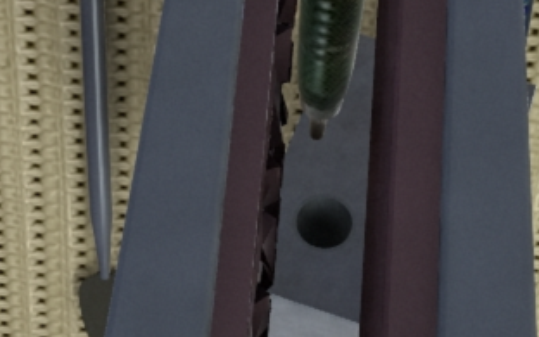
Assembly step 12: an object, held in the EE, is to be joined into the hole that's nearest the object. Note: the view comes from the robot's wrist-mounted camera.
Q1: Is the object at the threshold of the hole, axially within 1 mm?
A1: no

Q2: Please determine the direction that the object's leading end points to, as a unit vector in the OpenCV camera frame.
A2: [-0.06, 0.57, 0.82]

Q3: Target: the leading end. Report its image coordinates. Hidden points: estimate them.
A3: (316, 135)

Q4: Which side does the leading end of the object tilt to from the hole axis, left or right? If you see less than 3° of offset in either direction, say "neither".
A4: neither

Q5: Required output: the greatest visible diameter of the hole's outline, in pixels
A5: 56

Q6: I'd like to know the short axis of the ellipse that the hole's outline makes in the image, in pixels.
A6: 51

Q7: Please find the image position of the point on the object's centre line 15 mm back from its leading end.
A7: (323, 69)

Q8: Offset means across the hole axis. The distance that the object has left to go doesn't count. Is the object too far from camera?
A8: No

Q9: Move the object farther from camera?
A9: Yes

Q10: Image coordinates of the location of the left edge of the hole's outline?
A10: (296, 220)

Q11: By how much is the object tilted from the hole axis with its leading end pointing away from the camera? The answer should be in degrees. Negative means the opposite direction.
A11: 0.7

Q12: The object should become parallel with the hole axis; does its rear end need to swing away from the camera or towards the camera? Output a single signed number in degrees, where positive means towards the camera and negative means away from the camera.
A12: -0.7

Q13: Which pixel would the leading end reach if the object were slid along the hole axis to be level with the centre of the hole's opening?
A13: (309, 252)

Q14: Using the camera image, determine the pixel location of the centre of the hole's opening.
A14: (324, 222)

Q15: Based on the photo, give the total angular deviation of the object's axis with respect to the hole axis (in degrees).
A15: 1.3
